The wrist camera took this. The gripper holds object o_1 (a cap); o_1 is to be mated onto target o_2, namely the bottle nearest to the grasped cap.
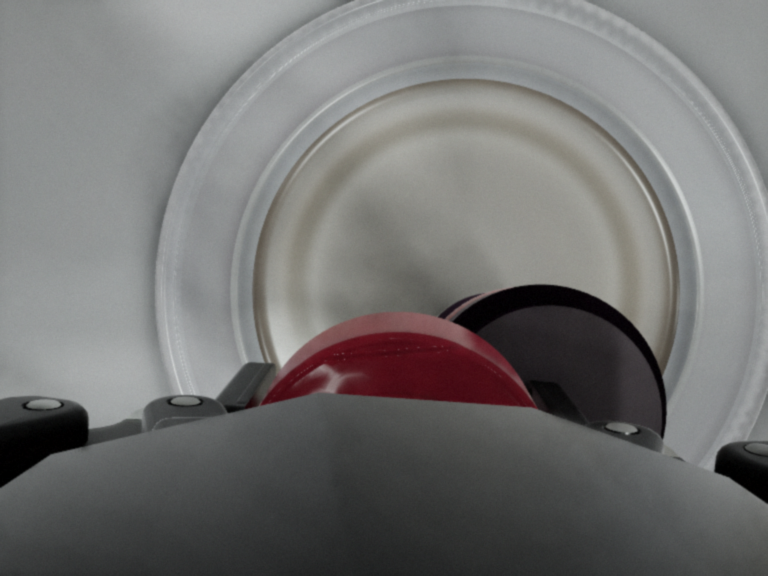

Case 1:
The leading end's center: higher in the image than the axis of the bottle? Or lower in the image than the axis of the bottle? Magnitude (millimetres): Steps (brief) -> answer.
Leading end at (397, 453), bottle at (550, 416)
Gap along the axis ≈ 15.4 mm
Pushed straight on, it lands at (398, 439)
Its miss has a component of 23.6 px down in the image
Scale that way ≈ 5.29 px/mm
Offset = 23.6 / 5.29 = 4.5 mm
=> lower, 4.5 mm

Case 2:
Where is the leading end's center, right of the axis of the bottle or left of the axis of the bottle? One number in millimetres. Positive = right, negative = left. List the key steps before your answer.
Leading end at (397, 453), bottle at (550, 416)
Gap along the axis ≈ 15.4 mm
Pushed straight on, it lands at (398, 439)
Its miss has a component of 152.1 px left
Scale that way ≈ 5.29 px/mm
Offset = 152.1 / 5.29 = 28.8 mm
=> -28.8

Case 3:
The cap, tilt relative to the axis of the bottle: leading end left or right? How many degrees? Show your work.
Leading end at (397, 453)
10 mm back along its center line: (397, 472)
If it were straight, that would be at (396, 464)
The difference has a component of 0.6 px right
At about 6.2 px/mm, that's 0.6 / 6.2 = 0.1 mm
Its back end leans asin(0.1 / 10) = 1° that way, so its leading end points left
=> left, 1°

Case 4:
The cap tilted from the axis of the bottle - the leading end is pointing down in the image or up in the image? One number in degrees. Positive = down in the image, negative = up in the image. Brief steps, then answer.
Leading end at (397, 453)
10 mm back along its center line: (397, 472)
If it were straight, that would be at (396, 464)
The difference has a component of 7.9 px down in the image
At about 6.22 px/mm, that's 7.9 / 6.22 = 1.3 mm
Its back end leans asin(1.3 / 10) = 7° that way, so its leading end points up in the image
=> -7

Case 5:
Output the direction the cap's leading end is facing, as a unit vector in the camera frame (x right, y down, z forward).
[0.02, -0.11, 0.99]

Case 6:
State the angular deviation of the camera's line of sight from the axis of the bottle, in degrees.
12°
